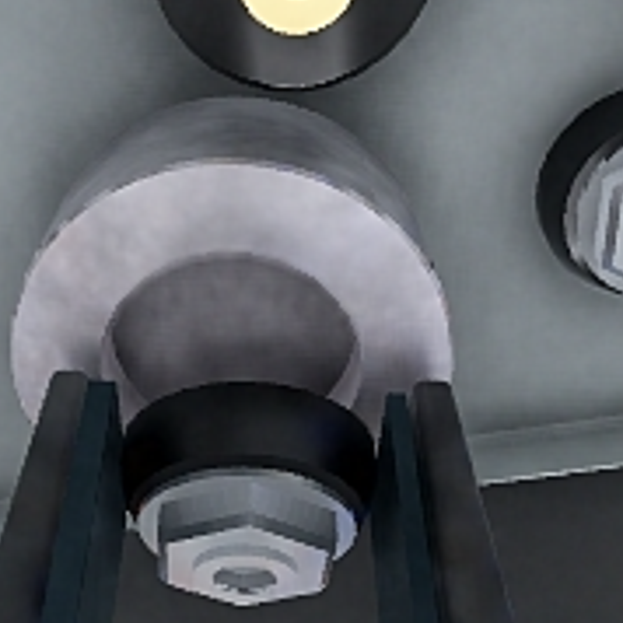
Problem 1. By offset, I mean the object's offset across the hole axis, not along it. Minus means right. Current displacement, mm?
-3 mm
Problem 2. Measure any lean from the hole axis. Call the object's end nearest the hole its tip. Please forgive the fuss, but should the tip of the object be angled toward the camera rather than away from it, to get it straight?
No
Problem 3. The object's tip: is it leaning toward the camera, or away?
toward
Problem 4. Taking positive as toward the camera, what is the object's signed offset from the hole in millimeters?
-6 mm
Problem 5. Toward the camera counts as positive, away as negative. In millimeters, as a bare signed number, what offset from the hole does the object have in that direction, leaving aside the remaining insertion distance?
-6
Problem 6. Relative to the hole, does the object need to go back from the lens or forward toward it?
Forward toward the lens, 6 mm.
